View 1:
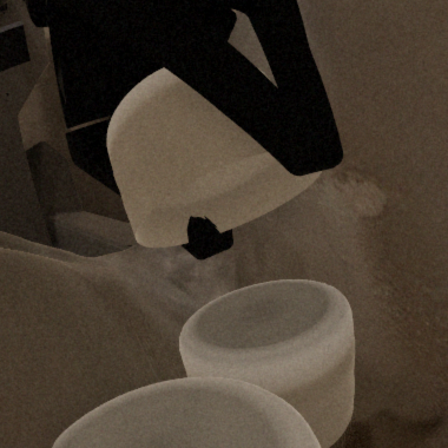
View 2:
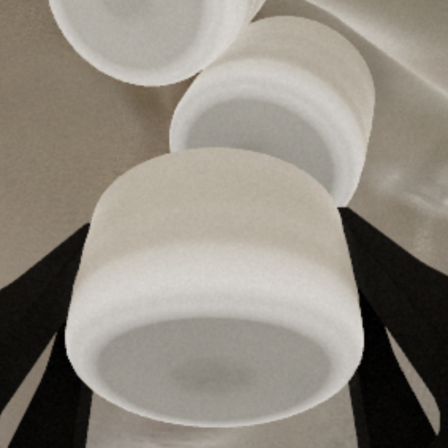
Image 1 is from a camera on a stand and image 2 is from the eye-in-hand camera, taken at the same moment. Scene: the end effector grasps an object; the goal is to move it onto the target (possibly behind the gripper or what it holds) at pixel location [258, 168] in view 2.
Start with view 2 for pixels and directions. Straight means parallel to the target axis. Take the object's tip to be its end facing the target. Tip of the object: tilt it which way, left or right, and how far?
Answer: 18° to the right
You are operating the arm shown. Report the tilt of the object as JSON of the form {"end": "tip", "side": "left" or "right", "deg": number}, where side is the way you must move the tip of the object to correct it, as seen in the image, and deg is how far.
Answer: {"end": "tip", "side": "right", "deg": 18}
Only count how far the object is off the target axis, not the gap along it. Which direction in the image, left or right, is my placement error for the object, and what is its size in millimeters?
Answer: Left, 0.8 mm
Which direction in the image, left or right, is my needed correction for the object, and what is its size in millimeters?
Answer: Right, 0.8 mm
